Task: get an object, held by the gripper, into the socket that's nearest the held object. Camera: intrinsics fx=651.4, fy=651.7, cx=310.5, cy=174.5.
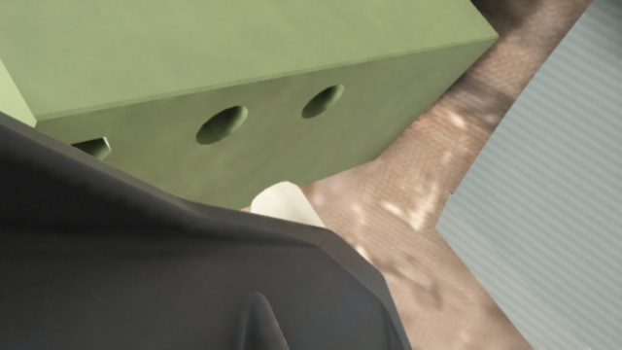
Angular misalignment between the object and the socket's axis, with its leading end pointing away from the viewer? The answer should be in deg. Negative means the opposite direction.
-2

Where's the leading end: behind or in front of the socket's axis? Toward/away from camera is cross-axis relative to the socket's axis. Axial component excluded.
Behind
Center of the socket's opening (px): [222, 125]
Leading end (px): [268, 191]
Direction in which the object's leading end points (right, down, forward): [-0.54, -0.81, 0.22]
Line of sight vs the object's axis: 77°
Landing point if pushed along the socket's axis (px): [226, 128]
